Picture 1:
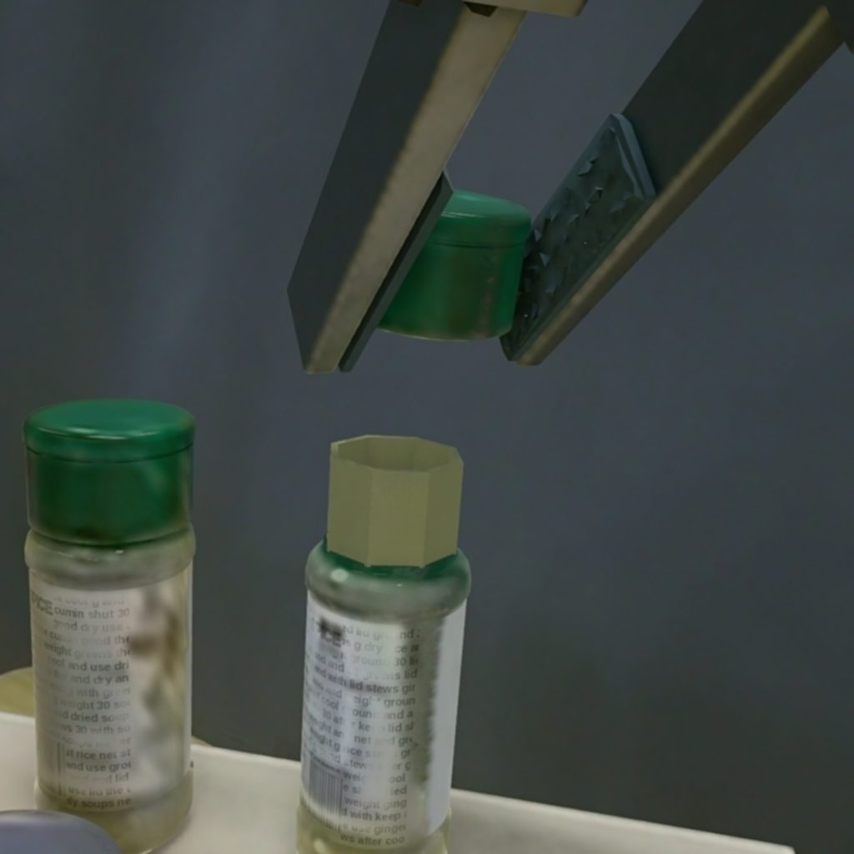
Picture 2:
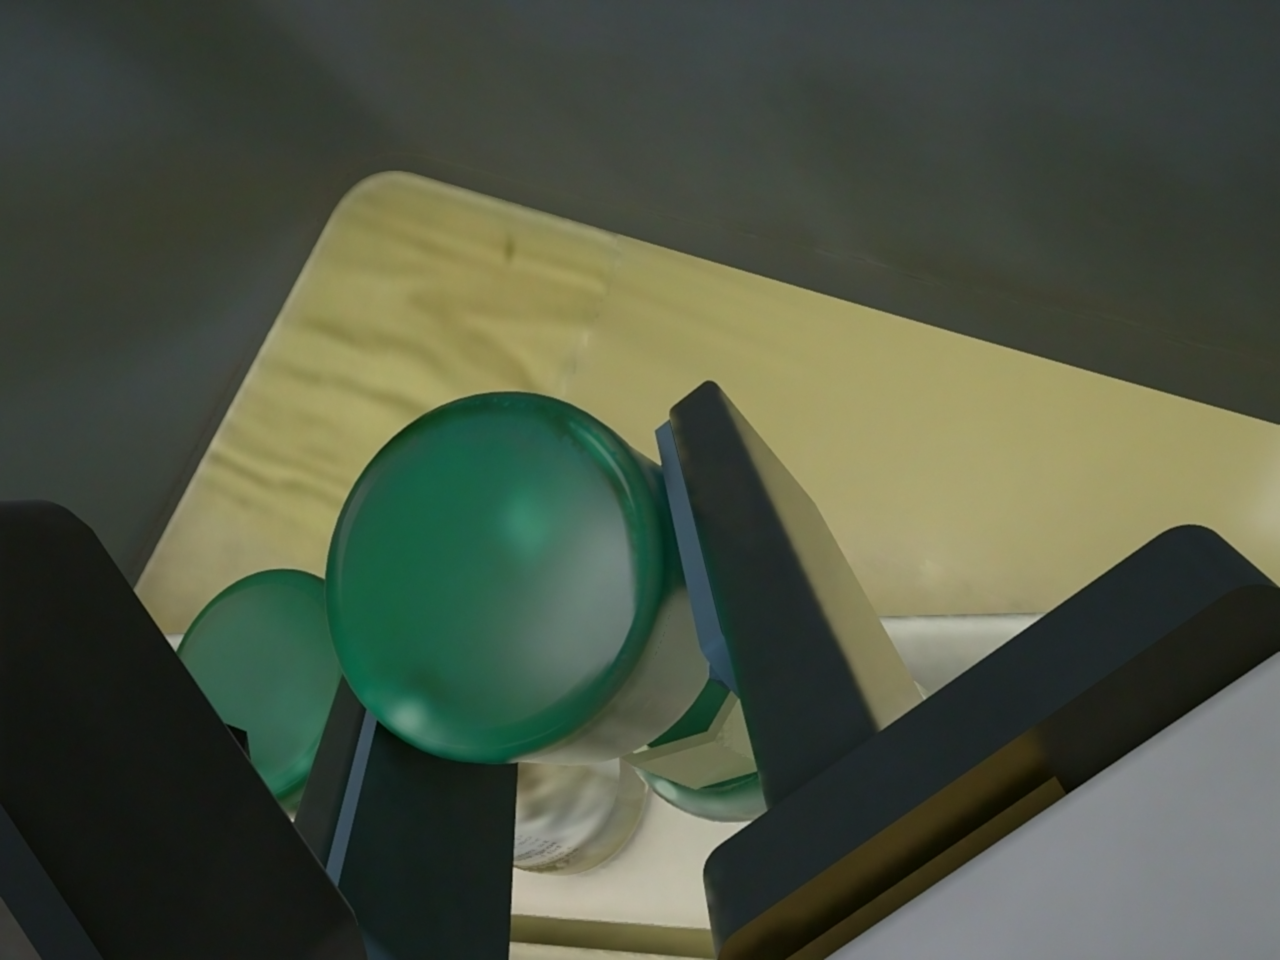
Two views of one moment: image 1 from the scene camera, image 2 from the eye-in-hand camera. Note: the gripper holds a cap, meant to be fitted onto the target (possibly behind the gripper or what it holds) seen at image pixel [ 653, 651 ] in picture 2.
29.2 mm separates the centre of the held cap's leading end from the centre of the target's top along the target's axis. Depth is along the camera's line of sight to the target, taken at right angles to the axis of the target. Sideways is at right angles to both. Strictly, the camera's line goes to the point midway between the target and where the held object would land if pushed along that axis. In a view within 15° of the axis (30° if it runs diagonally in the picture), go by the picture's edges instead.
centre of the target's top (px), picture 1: (396, 452)
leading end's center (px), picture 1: (425, 315)
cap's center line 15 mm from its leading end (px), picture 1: (435, 240)
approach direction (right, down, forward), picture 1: [-0.06, 0.97, 0.24]
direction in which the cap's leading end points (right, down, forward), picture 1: [-0.13, 0.92, 0.37]
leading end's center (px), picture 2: (577, 602)
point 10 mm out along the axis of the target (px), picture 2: (618, 632)
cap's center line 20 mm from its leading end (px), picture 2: (494, 573)
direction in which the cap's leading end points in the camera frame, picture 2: [0.35, 0.21, 0.91]
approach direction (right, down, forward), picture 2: [0.43, 0.33, 0.84]
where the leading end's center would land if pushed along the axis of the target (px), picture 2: (686, 662)
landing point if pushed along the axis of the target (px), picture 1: (416, 456)

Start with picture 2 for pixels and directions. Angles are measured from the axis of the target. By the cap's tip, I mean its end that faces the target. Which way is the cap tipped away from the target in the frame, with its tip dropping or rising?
rising

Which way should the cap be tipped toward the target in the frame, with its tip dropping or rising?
dropping

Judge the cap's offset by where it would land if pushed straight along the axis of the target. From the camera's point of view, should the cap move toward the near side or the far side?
Toward the far side.

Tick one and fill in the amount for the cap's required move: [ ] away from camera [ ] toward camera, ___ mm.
Away from camera, 4.9 mm

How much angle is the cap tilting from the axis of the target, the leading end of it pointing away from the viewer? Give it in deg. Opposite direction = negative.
7.9
